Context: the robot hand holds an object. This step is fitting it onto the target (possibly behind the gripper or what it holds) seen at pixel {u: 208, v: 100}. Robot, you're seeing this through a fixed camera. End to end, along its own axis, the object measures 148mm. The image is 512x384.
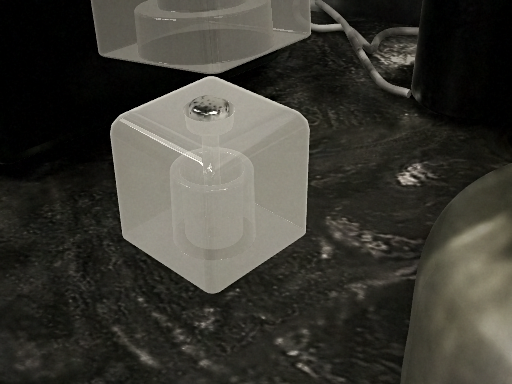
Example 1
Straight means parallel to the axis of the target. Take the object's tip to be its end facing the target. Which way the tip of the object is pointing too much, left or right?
It points too much to the right.
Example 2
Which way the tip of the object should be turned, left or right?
It should be turned to the left.
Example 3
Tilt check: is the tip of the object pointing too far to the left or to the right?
right
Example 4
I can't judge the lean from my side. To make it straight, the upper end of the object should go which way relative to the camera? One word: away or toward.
toward
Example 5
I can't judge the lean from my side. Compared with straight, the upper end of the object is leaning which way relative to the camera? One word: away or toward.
away
